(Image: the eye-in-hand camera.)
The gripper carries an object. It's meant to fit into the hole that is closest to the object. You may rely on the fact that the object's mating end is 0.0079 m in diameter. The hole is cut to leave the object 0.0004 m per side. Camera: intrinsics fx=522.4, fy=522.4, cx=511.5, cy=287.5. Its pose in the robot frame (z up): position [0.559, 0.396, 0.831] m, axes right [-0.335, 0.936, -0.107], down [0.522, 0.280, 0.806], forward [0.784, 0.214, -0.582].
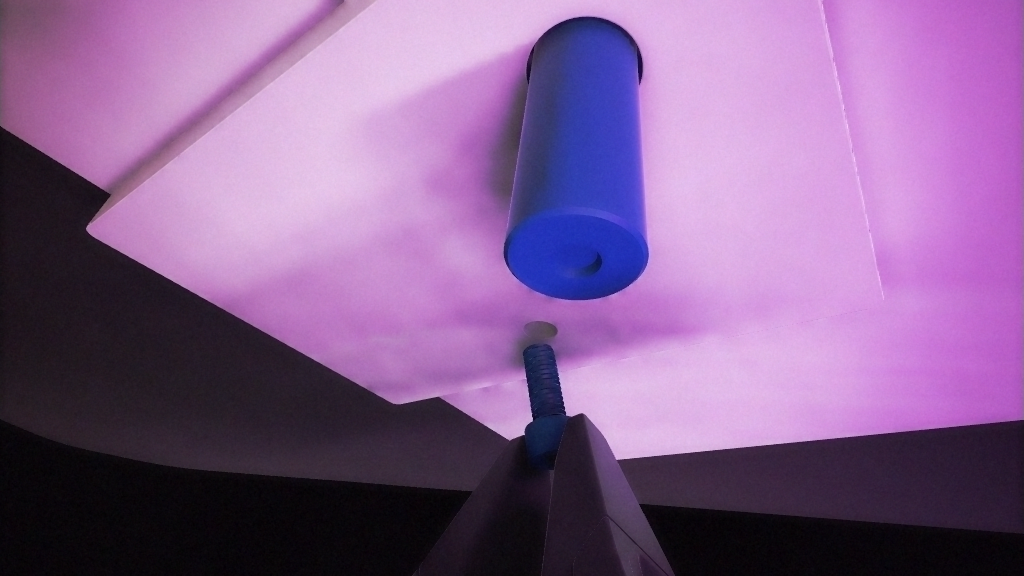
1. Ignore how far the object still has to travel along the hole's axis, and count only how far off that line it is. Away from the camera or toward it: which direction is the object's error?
Toward the camera.
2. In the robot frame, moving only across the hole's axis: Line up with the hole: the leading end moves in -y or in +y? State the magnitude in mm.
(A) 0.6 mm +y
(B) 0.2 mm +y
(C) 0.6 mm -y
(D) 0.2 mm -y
A
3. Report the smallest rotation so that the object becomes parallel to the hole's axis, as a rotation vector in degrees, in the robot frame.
[11, 7, 0]
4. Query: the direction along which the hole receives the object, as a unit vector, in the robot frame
[0.00, 0.00, -1.00]
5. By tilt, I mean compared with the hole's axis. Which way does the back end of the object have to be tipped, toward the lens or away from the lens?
Away from the lens
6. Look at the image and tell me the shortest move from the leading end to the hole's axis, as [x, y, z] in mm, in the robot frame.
[1.6, 0.6, 0.0]
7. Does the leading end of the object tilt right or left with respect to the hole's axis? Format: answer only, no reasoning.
left
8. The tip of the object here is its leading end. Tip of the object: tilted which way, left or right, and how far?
13° to the left
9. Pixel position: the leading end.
(538, 351)
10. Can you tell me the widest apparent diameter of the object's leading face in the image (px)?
31 px
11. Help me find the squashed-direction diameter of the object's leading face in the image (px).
16 px
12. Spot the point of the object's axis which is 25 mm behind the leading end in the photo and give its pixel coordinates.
(554, 447)
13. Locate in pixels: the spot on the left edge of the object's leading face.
(522, 353)
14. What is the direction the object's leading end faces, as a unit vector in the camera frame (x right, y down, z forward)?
[-0.12, -0.78, 0.62]
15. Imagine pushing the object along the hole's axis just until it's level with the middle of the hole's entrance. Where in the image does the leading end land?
(540, 327)
